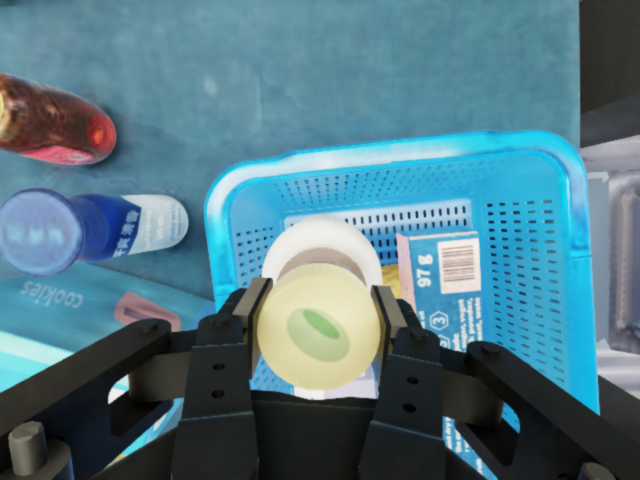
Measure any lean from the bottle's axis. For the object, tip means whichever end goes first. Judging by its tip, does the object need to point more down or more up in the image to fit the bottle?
down

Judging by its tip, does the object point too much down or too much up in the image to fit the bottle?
up
